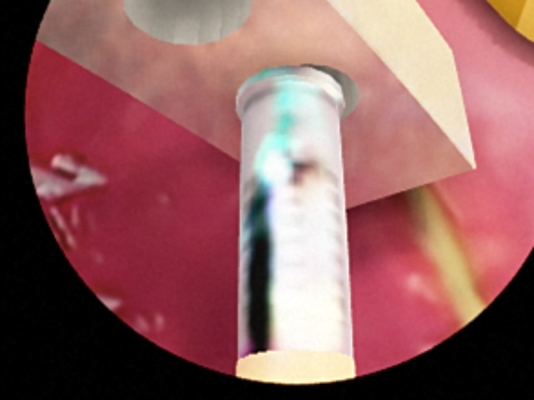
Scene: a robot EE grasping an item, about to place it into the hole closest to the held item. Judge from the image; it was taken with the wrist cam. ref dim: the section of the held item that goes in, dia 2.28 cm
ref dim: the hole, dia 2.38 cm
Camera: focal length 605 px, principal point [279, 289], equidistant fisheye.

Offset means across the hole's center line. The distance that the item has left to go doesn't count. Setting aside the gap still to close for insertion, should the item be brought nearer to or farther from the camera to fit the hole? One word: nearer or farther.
farther
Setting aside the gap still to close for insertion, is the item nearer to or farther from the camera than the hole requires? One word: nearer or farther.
nearer
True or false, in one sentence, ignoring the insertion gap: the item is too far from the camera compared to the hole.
False, it is not too far from the camera.
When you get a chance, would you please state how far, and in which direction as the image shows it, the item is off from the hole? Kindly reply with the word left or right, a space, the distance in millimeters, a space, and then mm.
left 3.7 mm
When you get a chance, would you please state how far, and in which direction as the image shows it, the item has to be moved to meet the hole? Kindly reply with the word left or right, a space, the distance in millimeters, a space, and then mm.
right 3.7 mm
